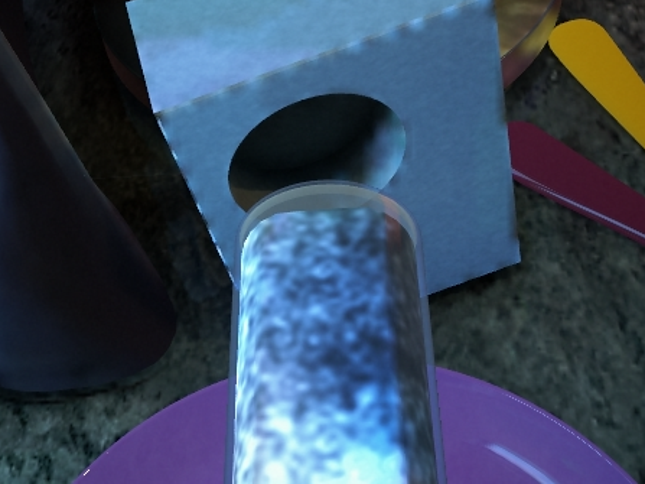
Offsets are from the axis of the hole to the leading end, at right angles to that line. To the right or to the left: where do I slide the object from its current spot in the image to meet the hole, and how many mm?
To the right, 4 mm
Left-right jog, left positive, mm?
-4 mm
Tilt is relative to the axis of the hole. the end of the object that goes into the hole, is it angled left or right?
right
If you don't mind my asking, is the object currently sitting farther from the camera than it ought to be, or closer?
closer
